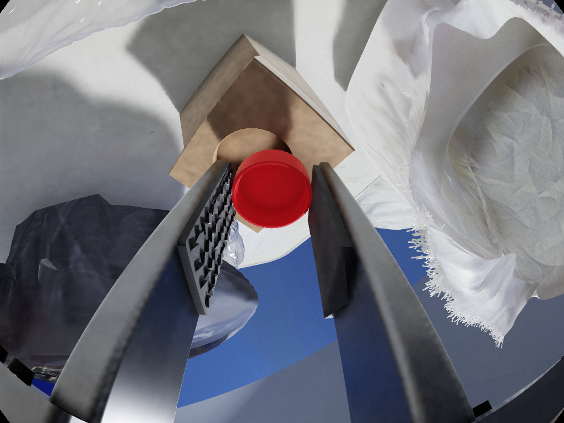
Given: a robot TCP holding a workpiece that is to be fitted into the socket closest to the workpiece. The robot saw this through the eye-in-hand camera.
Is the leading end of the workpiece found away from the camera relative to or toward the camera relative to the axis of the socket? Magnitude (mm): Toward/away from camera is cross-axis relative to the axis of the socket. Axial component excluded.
Away, 1 mm
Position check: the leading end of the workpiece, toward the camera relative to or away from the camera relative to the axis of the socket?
Away
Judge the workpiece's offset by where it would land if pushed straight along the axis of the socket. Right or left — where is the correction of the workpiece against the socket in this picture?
Left
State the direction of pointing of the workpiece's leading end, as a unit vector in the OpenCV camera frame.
[0.00, -0.61, 0.79]
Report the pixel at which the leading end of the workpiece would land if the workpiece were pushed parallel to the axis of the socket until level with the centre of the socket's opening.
(273,174)
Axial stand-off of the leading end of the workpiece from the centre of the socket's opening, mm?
7 mm
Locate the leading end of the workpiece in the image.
(272,182)
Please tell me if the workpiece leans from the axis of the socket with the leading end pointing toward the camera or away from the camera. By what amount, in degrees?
Away, 1°
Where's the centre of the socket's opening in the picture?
(253,167)
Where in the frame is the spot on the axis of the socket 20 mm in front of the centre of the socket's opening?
(246,193)
